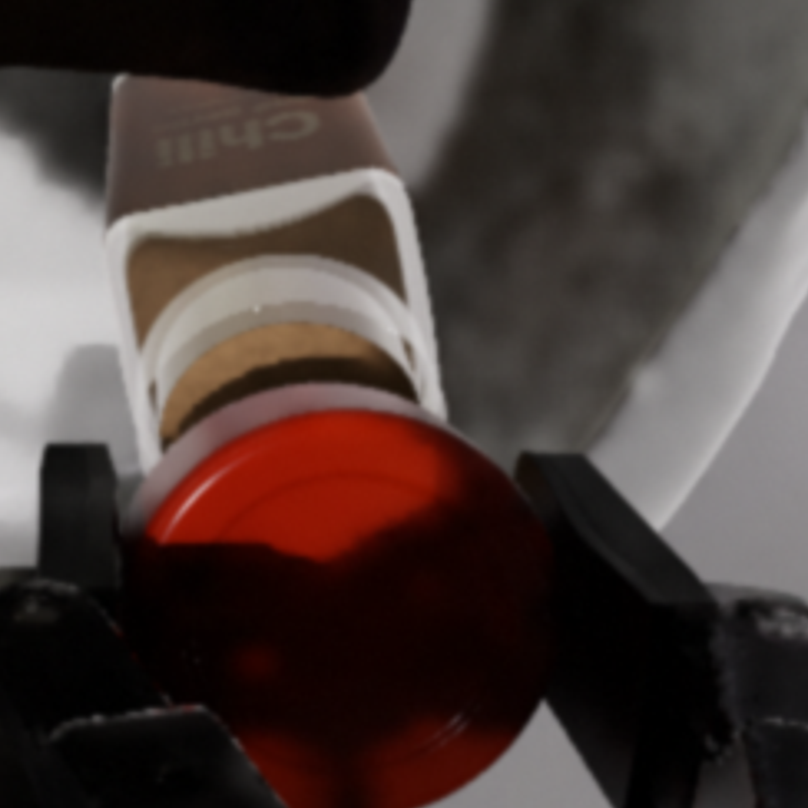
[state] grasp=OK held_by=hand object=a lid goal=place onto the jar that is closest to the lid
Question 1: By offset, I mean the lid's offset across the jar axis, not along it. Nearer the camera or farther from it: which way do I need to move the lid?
Nearer the camera.
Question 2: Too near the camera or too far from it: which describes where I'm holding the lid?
Too far from it.
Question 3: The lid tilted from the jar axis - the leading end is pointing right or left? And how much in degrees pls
Left, 7.4°
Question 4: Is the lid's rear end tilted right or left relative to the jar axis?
Right
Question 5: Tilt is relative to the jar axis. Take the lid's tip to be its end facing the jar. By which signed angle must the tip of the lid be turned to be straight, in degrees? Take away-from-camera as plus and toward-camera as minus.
-17.2°
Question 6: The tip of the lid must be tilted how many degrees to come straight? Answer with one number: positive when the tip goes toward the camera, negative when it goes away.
+17.2°
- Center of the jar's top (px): [290, 438]
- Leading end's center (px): [316, 578]
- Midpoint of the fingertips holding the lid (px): [303, 520]
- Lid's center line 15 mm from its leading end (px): [344, 625]
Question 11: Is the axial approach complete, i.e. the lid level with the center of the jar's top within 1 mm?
No
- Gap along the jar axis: 26.8 mm
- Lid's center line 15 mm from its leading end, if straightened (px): [331, 667]
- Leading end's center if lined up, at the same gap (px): [312, 564]
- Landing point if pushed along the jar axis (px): [294, 452]
